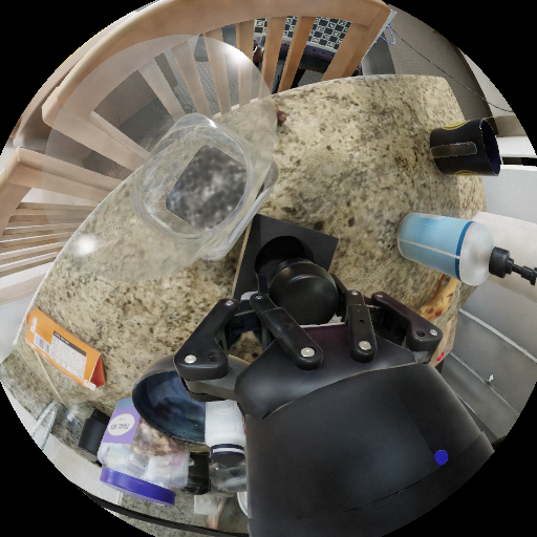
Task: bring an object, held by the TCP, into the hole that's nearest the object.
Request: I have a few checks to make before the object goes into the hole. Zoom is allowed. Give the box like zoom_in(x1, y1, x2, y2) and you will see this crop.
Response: zoom_in(230, 220, 360, 350)
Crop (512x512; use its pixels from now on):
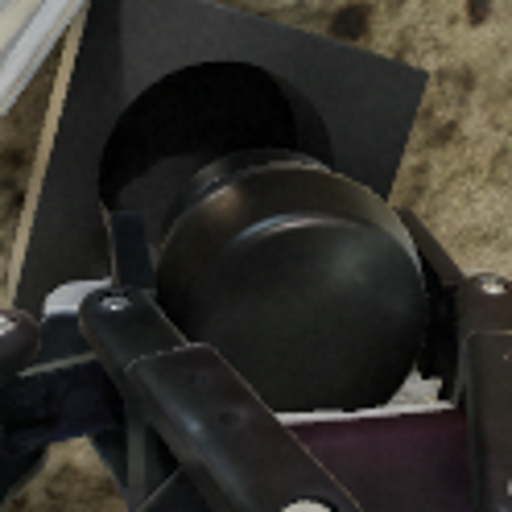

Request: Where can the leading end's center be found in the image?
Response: (261, 249)

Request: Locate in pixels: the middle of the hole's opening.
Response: (220, 182)

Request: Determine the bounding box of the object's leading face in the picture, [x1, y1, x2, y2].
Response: [157, 147, 360, 342]

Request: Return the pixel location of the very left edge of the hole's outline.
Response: (98, 187)

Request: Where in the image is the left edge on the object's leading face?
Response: (156, 252)

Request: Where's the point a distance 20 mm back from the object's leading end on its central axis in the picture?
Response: (279, 284)

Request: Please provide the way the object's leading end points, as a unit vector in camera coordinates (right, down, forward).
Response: [-0.05, -0.28, 0.96]

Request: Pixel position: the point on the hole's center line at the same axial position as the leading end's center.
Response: (223, 186)

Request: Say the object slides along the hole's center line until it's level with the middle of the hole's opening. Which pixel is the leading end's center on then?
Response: (258, 245)

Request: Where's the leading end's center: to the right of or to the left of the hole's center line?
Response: Right

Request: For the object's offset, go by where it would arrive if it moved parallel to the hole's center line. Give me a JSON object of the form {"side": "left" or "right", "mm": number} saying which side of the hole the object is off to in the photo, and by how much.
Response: {"side": "right", "mm": 9.2}

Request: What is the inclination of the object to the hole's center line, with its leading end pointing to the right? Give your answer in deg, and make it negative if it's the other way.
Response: 6

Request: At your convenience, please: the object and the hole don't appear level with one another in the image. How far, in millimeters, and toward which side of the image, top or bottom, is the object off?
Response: Toward the bottom, 15.3 mm
